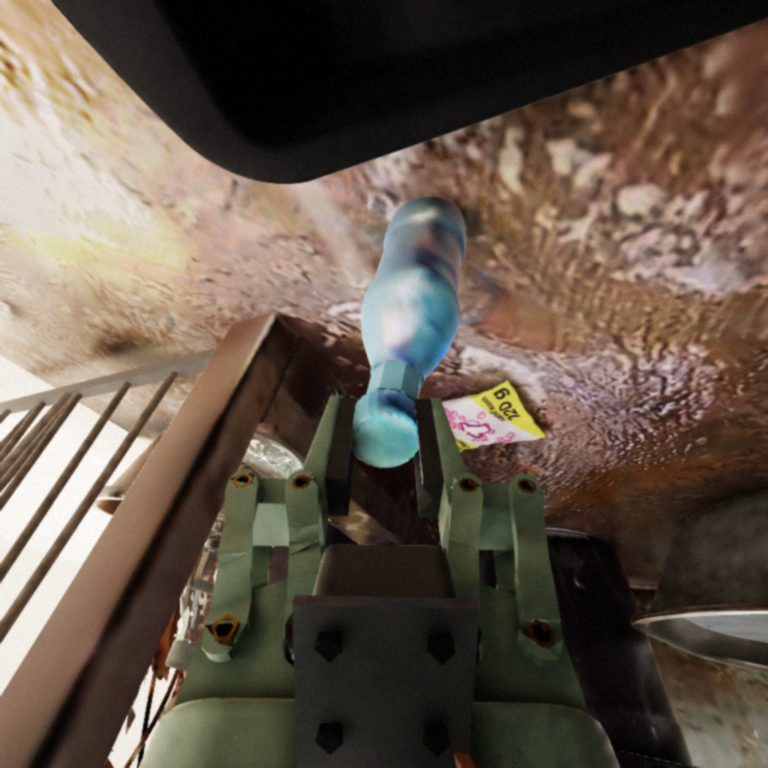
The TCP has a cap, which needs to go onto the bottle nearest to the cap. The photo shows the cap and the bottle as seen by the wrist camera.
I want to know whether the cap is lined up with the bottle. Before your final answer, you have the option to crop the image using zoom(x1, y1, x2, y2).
zoom(340, 370, 470, 500)
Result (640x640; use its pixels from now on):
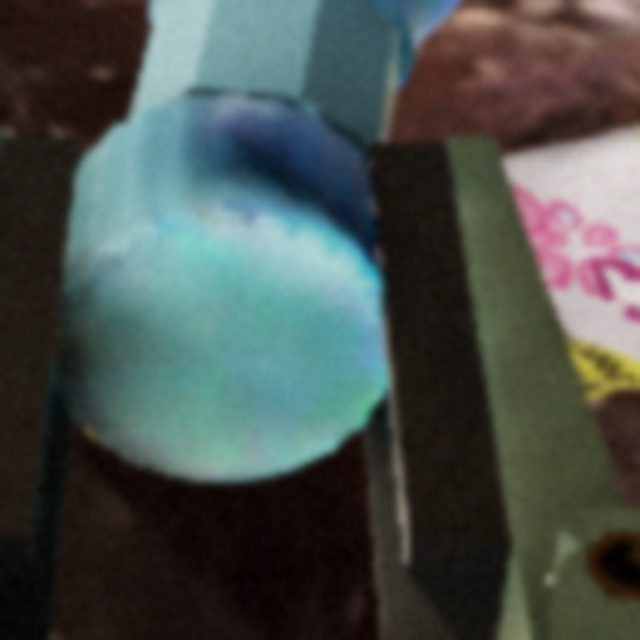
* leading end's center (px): [222, 229]
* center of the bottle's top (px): [254, 168]
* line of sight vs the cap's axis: 36 deg
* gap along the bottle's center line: 7.6 mm
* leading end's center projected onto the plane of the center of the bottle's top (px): [236, 165]
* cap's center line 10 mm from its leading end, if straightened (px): [204, 318]
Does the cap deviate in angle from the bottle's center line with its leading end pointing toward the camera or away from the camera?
away
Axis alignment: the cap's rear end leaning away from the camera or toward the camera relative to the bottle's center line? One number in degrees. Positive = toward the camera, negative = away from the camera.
23
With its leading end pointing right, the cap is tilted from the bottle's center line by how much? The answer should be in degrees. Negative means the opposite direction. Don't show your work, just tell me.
-7
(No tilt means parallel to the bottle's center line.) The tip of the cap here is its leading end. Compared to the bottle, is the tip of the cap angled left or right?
Left.
